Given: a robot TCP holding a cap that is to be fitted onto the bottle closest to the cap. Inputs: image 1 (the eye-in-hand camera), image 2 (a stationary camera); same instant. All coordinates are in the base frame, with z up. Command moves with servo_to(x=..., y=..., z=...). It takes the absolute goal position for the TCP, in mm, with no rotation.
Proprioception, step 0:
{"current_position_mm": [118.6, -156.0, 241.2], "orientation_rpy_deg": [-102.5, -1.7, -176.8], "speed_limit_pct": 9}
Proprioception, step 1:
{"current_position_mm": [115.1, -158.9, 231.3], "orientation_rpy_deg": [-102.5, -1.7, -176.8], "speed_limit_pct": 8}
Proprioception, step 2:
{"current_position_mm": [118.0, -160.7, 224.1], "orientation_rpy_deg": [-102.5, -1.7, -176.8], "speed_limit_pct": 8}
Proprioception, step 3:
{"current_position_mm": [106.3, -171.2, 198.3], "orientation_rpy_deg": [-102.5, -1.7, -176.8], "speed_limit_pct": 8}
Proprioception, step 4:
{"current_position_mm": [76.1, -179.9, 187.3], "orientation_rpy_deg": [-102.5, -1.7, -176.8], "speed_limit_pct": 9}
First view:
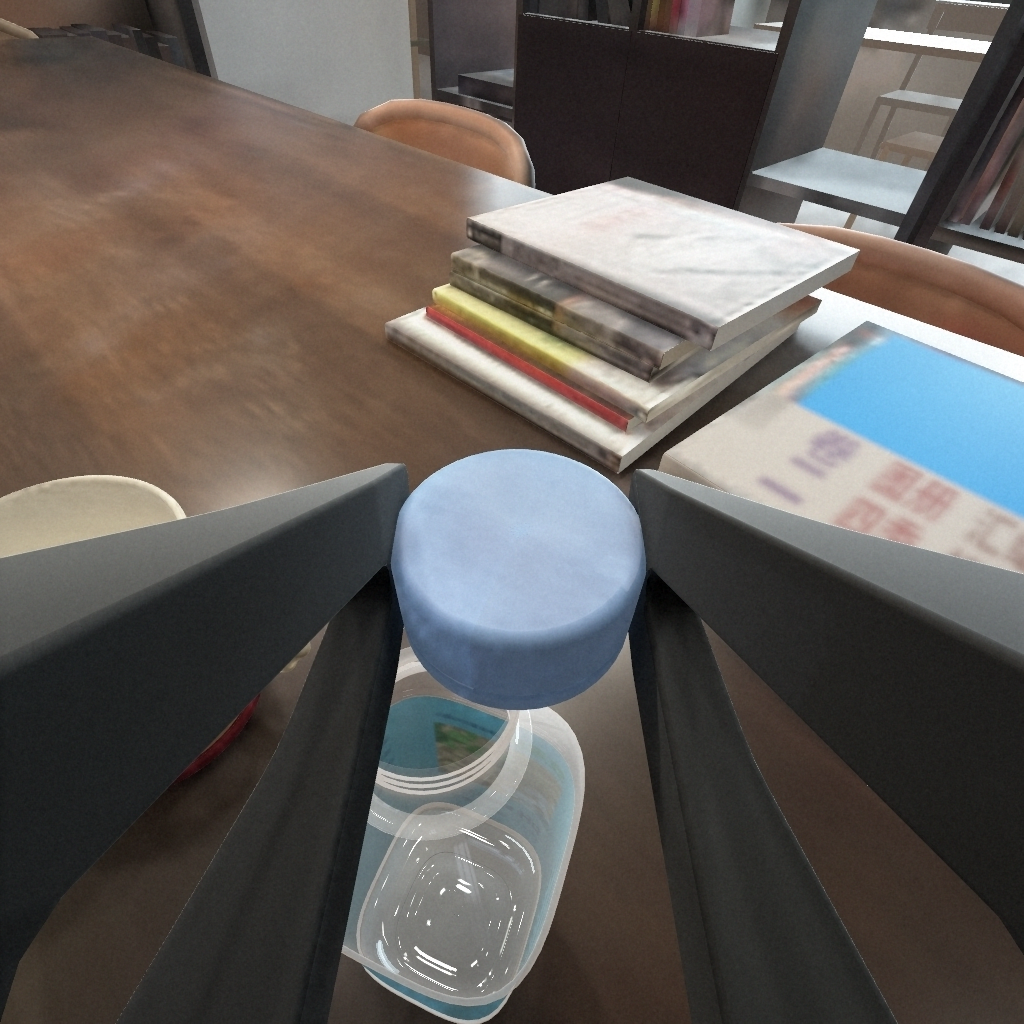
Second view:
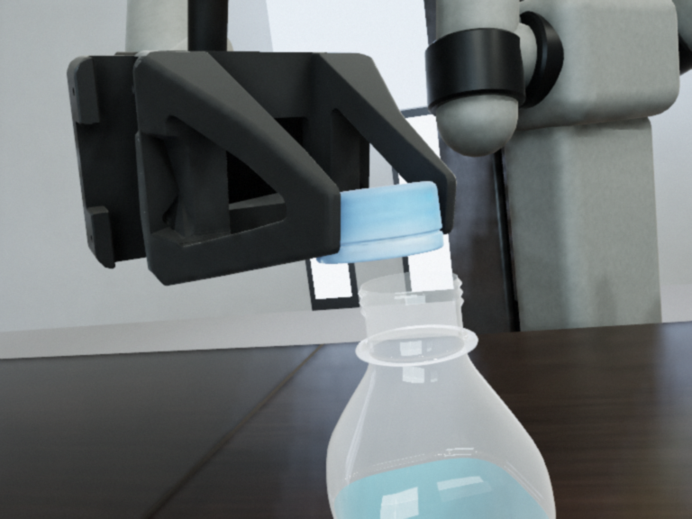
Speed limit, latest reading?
9%
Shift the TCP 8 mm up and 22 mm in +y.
servo_to(x=76.1, y=-157.9, z=195.3)
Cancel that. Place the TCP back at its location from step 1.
servo_to(x=115.1, y=-158.9, z=231.3)
